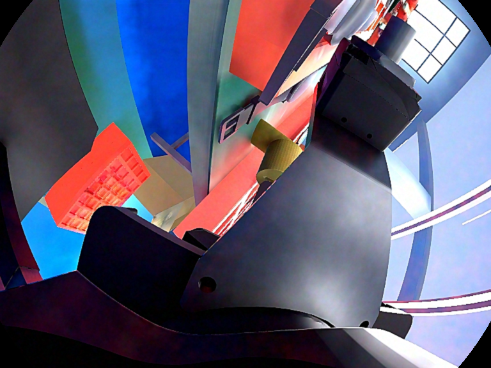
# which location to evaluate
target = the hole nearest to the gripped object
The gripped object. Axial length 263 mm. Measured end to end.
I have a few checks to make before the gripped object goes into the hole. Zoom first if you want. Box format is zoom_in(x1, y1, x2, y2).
zoom_in(200, 120, 300, 220)
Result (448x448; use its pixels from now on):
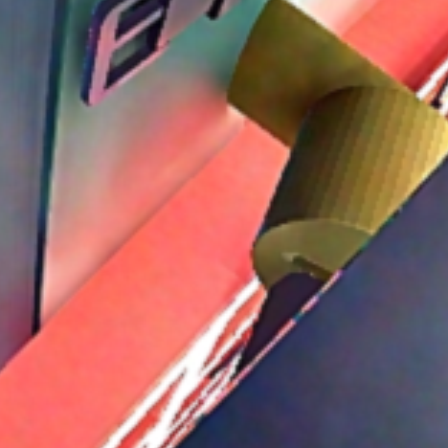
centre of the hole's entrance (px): (339, 282)
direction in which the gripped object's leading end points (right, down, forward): [0.33, -0.79, 0.52]
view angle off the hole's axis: 56°
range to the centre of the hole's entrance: 16.8 cm
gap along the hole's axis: 3 mm
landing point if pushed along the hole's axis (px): (330, 272)

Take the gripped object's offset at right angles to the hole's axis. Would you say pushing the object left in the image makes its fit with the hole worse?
Yes

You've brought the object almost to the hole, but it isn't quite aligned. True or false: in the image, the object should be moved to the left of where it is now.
False

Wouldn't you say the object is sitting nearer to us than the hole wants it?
Yes

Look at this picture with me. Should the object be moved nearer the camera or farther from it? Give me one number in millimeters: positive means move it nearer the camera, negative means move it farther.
-2 mm
